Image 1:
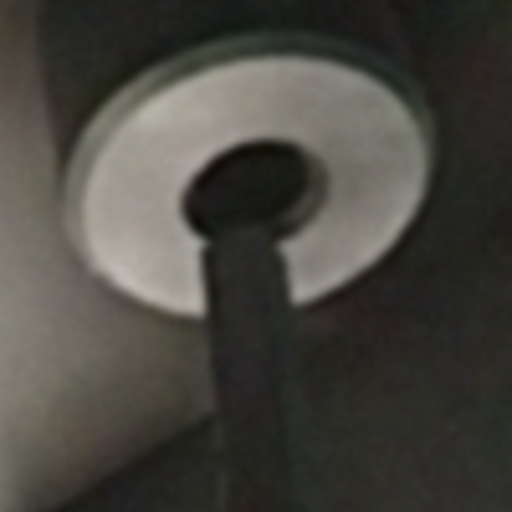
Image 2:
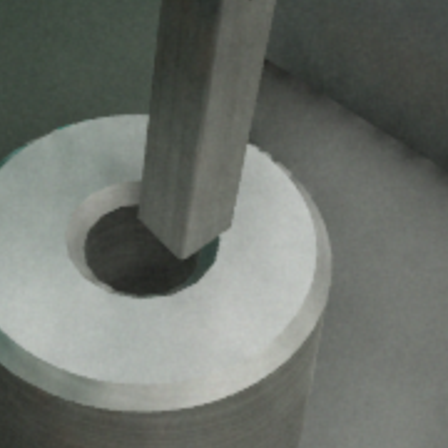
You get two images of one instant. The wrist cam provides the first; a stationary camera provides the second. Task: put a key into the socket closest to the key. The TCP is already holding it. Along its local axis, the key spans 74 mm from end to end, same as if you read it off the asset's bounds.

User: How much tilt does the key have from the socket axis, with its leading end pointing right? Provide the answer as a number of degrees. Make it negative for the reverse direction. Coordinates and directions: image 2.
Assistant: -3

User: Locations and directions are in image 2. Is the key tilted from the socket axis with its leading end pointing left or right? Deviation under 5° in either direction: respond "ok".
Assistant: ok

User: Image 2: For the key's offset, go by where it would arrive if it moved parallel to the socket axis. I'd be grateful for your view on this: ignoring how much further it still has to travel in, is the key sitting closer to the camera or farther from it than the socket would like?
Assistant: closer

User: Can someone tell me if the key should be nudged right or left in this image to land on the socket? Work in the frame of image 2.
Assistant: It should be nudged left.

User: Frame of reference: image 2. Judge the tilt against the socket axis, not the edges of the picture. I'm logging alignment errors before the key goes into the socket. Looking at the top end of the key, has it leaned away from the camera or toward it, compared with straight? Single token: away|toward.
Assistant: toward

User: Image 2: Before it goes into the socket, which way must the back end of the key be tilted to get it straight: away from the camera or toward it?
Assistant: The back end must be tilted 6° away from the camera.
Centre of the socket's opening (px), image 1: (255, 195)
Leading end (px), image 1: (242, 250)
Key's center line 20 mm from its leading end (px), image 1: (258, 384)
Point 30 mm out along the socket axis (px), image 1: (311, 390)
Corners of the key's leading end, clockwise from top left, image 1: (195, 244), (256, 216), (288, 257), (229, 283)
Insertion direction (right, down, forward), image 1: [-0.19, -0.77, 0.61]
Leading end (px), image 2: (184, 222)
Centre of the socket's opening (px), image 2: (143, 237)
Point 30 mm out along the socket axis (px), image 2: (150, 41)
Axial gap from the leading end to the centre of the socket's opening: 4.4 mm
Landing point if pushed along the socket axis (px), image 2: (182, 248)
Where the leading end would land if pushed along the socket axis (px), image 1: (235, 224)

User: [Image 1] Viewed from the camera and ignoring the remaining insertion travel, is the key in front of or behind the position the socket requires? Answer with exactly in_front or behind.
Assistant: behind

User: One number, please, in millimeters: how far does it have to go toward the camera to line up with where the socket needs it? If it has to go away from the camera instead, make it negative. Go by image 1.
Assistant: +3.6 mm
